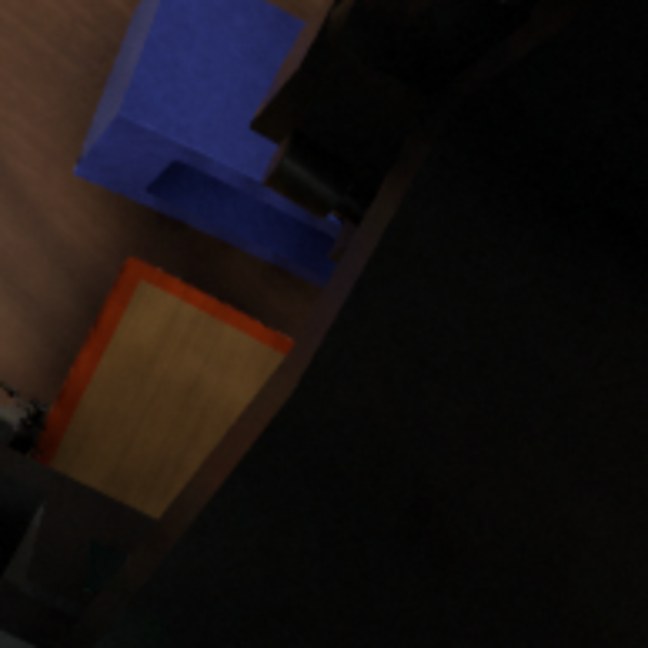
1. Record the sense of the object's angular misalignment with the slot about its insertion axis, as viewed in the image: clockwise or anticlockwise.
anticlockwise
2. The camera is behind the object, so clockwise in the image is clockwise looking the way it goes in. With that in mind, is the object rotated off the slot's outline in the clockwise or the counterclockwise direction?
It's rotated off in the counterclockwise direction.
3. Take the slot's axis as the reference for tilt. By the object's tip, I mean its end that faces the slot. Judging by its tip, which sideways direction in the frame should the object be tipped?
Left
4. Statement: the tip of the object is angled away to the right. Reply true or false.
true
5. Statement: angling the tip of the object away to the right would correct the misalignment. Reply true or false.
false
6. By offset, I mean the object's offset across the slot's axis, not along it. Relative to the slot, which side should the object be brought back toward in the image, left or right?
Right
